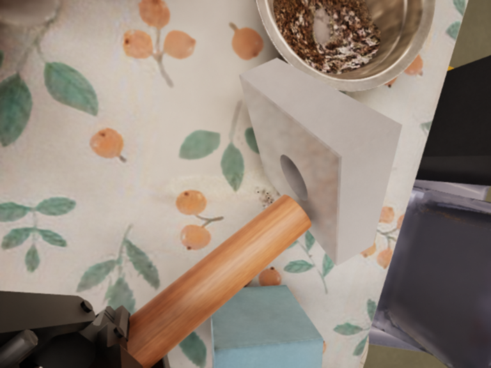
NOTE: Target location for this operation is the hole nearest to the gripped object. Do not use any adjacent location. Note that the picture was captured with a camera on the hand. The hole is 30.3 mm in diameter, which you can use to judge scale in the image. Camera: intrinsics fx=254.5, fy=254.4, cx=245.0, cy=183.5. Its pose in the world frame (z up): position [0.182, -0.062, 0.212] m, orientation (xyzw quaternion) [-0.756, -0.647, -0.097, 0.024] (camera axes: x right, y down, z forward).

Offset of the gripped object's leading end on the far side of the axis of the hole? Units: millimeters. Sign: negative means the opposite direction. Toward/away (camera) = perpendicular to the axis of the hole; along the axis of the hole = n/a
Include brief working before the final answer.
Leading end at (297, 210), hole at (293, 177)
Gap along the axis ≈ 5.5 mm
Pushed straight in, it lands at (304, 206)
Its miss has a component of 3.6 px farther from the camera
Scale that way ≈ 0.48 px/mm
Offset = 3.6 / 0.48 = 7.5 mm
Final answer: +7.5
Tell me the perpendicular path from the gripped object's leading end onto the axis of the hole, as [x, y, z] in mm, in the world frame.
[-18.5, -5.8, 2.0]
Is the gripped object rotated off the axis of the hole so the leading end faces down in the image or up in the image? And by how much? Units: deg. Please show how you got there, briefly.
Leading end at (297, 210)
50 mm back along its center line: (232, 264)
If it were straight, that would be at (223, 249)
The difference has a component of 16.9 px down in the image
At about 1.75 px/mm, that's 16.9 / 1.75 = 9.7 mm
Its tail end leans asin(9.7 / 50) = 11° that way, so its leading end points up in the image
Final answer: 11° up
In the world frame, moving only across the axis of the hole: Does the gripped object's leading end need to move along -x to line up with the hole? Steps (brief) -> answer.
Move down in the image ≈ -18.0 mm, along [0.92, 0.29, 0.28]
Move farther from the camera ≈ -7.4 mm, along [0.27, 0.08, -0.96]
x: -18.0 × 0.92 + -7.4 × 0.27 = -18.6 mm
Final answer: yes
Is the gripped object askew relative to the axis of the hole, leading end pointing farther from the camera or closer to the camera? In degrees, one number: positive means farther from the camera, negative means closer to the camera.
0
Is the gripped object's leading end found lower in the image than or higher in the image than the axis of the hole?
lower
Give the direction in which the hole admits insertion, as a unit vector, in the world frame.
[-0.30, 0.95, 0.00]
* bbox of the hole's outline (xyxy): [280, 154, 307, 200]
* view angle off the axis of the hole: 73°
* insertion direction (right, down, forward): [0.89, -0.45, 0.12]
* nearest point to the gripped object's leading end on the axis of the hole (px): (285, 182)
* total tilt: 11°
